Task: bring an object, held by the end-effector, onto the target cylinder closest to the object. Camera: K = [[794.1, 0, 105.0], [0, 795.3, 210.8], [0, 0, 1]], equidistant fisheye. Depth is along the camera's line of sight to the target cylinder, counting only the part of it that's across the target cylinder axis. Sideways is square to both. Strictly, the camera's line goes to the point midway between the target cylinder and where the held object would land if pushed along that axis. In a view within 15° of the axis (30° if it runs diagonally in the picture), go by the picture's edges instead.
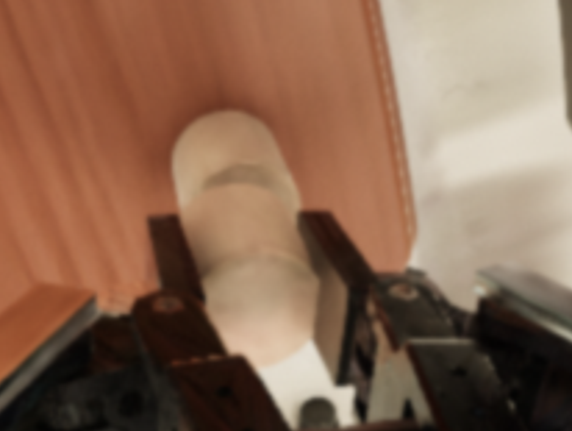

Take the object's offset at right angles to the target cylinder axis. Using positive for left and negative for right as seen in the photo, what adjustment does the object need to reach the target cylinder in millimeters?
-4 mm

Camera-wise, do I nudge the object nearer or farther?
farther

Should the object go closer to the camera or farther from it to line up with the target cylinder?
Farther

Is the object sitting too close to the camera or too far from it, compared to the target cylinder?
Too close
